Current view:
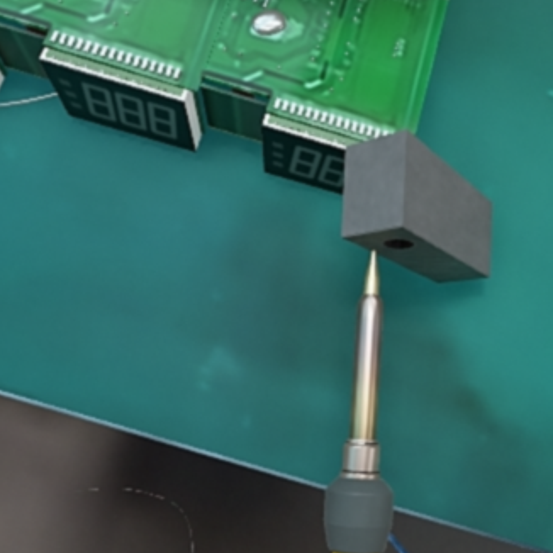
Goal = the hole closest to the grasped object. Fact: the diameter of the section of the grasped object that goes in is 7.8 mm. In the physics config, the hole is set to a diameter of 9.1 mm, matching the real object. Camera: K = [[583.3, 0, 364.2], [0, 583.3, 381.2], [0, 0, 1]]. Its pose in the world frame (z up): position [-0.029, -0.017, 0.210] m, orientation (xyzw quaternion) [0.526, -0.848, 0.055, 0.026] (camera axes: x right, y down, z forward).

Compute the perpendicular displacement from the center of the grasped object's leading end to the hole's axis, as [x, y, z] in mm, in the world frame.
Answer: [-3.5, -6.2, 1.2]
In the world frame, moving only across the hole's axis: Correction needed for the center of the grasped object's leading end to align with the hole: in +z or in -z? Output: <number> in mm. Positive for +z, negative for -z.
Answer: 1.2
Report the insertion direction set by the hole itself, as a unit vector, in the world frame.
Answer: [0.87, -0.49, 0.00]
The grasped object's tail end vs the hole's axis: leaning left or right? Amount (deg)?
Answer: left, 1°
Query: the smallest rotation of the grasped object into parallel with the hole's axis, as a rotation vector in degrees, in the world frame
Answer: [0, 0, 1]
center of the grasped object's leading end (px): (373, 249)
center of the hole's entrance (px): (398, 244)
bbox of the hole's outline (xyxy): [383, 239, 413, 248]
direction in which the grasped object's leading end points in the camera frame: [0.06, -1.00, 0.07]
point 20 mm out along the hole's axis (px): (395, 311)
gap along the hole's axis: 1.9 mm
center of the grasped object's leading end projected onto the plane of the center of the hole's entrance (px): (374, 243)
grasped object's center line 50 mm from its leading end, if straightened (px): (366, 419)
